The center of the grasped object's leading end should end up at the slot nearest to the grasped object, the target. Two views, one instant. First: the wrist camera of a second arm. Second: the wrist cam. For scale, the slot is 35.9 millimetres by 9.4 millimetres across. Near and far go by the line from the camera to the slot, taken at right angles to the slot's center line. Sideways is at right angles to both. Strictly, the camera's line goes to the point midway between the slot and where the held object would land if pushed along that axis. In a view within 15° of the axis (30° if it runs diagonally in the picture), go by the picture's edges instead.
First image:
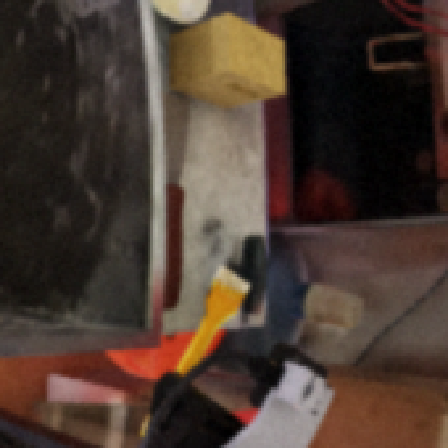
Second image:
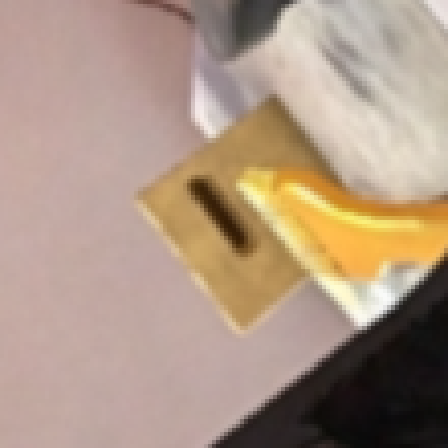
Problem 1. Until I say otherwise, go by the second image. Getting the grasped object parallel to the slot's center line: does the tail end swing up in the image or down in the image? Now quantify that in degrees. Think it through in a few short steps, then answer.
Leading end at (283, 223)
50 mm back along its center line: (421, 231)
If it were straight, that would be at (333, 225)
The difference has a component of 6.5 px down in the image
At about 5.49 px/mm, that's 6.5 / 5.49 = 1.2 mm
Its tail end leans asin(1.2 / 50) = 1° that way, so its leading end points up in the image
Answer: Up, 1°

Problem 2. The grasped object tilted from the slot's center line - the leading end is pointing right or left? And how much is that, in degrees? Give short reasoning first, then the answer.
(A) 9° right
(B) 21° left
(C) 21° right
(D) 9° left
Leading end at (283, 223)
50 mm back along its center line: (421, 231)
If it were straight, that would be at (333, 225)
The difference has a component of 93.2 px right
At about 5.13 px/mm, that's 93.2 / 5.13 = 18.2 mm
Its tail end leans asin(18.2 / 50) = 21° that way, so its leading end points left
Answer: B

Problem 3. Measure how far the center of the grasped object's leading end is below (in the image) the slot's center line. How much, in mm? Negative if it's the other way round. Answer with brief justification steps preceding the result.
Leading end at (283, 223), slot at (224, 214)
Gap along the axis ≈ 129.0 mm
Pushed straight in, it lands at (222, 221)
Its miss has a component of 7.4 px down in the image
Scale that way ≈ 2.71 px/mm
Offset = 7.4 / 2.71 = 2.7 mm
Answer: 2.7

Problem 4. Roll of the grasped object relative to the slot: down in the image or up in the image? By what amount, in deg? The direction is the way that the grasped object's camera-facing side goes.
Down, 6°

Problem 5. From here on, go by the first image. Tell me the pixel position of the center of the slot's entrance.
(244, 90)

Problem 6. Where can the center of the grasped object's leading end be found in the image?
(235, 275)

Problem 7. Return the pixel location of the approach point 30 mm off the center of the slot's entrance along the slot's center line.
(244, 132)

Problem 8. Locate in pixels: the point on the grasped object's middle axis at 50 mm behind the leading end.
(201, 341)

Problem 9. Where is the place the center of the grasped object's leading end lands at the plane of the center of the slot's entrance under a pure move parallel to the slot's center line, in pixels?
(244, 89)
